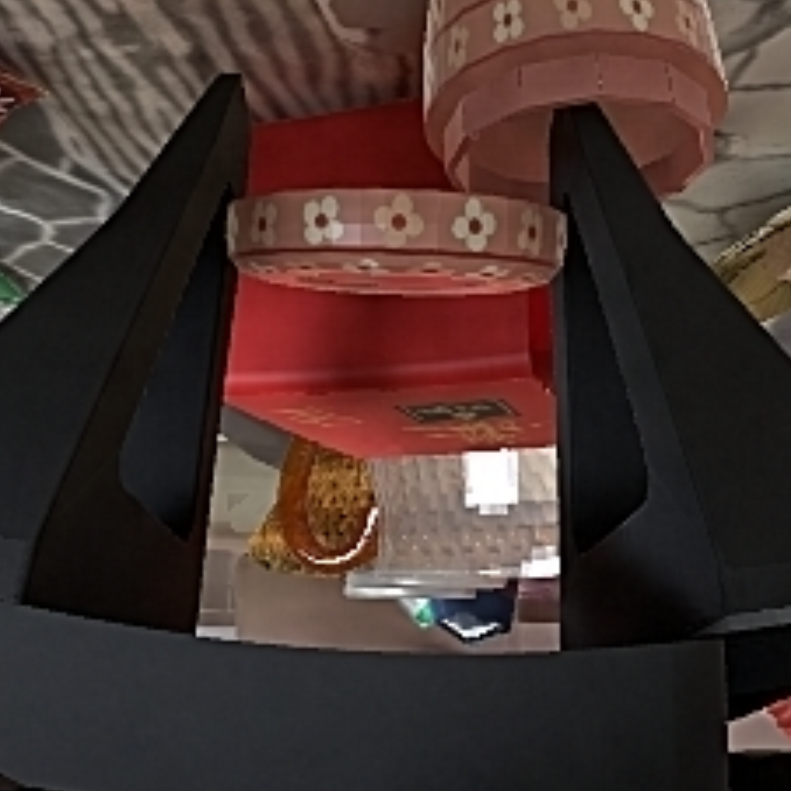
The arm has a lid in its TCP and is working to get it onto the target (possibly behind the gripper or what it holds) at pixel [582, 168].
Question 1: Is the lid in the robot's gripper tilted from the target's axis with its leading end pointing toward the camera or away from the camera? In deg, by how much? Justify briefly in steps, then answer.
If it were straight, the lid would be seen about 66° from end-on
It's seen about 81° from end-on
Its back end leans 81 - 66 = 15° away from the camera, so its leading end points toward the camera
So: Toward, 15 deg
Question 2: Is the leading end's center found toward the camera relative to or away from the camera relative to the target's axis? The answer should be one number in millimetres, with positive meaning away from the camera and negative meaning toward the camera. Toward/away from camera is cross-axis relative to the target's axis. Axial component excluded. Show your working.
Leading end at [396, 219], target at [582, 168]
Gap along the axis ≈ 8.9 mm
Pushed straight on, it lands at [397, 161]
Its miss has a component of 15.9 px toward the camera
Scale that way ≈ 3.21 px/mm
Offset = 15.9 / 3.21 = 5.0 mm
So: -5.0
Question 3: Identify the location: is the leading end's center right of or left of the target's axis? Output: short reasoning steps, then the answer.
Leading end at [396, 219], target at [582, 168]
Gap along the axis ≈ 8.9 mm
Pushed straight on, it lands at [397, 161]
Its miss has a component of 184.5 px left
Scale that way ≈ 7.07 px/mm
Offset = 184.5 / 7.07 = 26.1 mm
So: Left
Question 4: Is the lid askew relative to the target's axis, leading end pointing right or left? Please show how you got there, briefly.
Leading end at [396, 219]
10 mm back along its center line: [393, 293]
If it were straight, that would be at [395, 289]
The difference has a component of 3.5 px left
At about 7.57 px/mm, that's 3.5 / 7.57 = 0.5 mm
Its back end leans asin(0.5 / 10) = 3° that way, so its leading end points right
So: Right
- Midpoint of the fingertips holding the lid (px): [400, 104]
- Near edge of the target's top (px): [591, 96]
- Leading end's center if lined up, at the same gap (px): [587, 224]
